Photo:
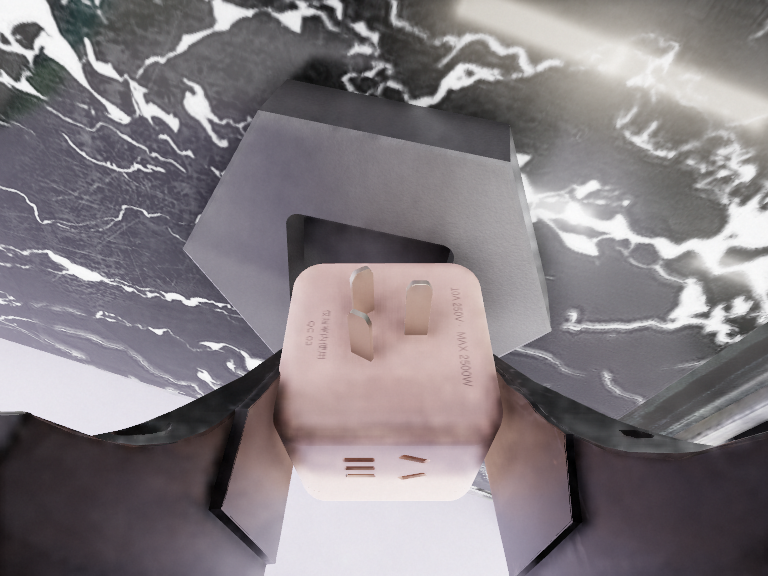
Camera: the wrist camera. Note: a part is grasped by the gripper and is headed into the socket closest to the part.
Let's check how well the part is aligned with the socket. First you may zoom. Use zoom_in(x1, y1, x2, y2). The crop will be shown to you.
zoom_in(150, 130, 590, 570)
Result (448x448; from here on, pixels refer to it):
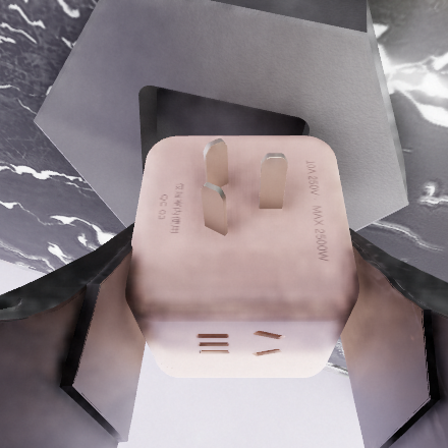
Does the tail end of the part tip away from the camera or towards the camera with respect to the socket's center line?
away
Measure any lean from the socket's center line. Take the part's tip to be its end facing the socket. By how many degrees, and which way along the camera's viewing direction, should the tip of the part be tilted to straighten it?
3° away from the camera
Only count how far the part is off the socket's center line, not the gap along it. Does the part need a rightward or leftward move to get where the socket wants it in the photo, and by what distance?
Leftward, 11 mm
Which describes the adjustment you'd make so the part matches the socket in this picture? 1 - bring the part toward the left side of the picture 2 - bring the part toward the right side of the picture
1
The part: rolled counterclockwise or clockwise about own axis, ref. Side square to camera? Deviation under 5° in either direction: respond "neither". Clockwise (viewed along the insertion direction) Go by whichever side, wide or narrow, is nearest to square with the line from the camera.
neither
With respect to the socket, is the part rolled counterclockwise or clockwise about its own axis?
counterclockwise
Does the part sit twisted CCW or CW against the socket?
It sits twisted 7° CCW.
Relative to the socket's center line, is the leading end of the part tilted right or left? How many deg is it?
11° left
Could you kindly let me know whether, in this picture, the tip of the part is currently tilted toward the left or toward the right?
The tip is tilted toward the left.
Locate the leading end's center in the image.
(241, 185)
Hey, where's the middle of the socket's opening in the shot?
(216, 163)
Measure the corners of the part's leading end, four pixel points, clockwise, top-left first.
(162, 132), (319, 132), (301, 225), (180, 226)
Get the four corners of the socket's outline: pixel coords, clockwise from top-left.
(137, 82), (313, 120), (279, 226), (143, 195)
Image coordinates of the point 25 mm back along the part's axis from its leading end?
(241, 247)
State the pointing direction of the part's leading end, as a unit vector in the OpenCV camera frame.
[0.00, -0.76, 0.64]
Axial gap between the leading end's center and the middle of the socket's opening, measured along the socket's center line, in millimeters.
9 mm
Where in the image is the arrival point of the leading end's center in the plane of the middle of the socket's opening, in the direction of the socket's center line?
(245, 168)
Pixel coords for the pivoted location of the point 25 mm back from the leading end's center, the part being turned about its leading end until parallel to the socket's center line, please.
(226, 242)
